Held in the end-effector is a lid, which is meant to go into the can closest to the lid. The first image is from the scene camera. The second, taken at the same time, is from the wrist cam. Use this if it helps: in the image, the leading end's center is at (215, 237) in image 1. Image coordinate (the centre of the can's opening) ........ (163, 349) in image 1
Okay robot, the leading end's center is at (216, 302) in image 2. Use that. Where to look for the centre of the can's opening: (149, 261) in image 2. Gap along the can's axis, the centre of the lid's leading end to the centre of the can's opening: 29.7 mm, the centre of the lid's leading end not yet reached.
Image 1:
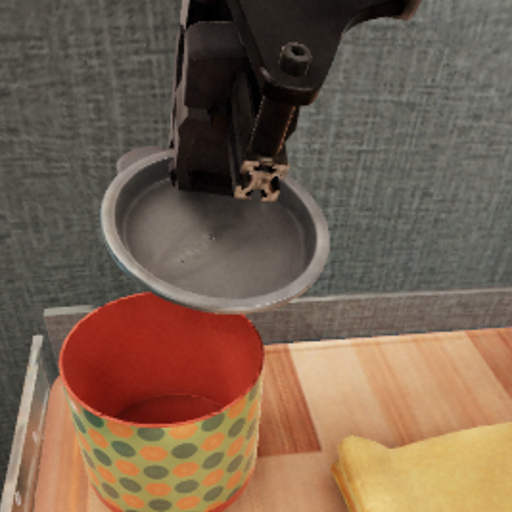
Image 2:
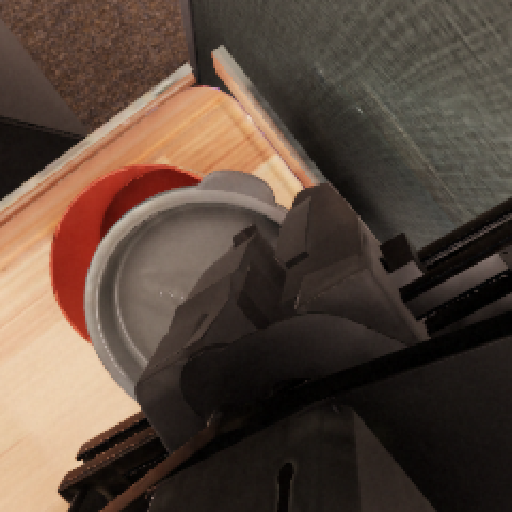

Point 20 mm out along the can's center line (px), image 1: (158, 297)
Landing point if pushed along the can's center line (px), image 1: (215, 316)
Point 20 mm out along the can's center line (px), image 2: (136, 275)

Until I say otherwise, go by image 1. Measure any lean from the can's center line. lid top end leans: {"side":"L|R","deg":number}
{"side":"R","deg":7}

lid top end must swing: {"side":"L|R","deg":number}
{"side":"L","deg":7}
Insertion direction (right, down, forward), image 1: [-0.03, 0.71, 0.71]
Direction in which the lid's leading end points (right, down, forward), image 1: [-0.17, 0.52, 0.84]

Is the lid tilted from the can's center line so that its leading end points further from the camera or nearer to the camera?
Further

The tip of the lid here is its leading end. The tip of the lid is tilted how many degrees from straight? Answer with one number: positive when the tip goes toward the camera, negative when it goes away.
-14°

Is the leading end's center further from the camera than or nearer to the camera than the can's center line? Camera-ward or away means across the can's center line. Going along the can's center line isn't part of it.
Further

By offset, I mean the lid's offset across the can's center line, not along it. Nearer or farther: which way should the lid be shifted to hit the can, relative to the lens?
Nearer
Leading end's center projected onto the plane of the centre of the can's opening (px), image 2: (220, 277)

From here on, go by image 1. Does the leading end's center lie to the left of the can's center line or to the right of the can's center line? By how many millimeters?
Right, 17.3 mm
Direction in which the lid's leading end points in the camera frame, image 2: [0.09, -0.18, 0.98]

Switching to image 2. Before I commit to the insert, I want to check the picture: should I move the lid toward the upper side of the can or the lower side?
Move it toward the upper side in the picture.

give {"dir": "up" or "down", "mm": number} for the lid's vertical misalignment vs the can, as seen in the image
{"dir": "down", "mm": 5.2}
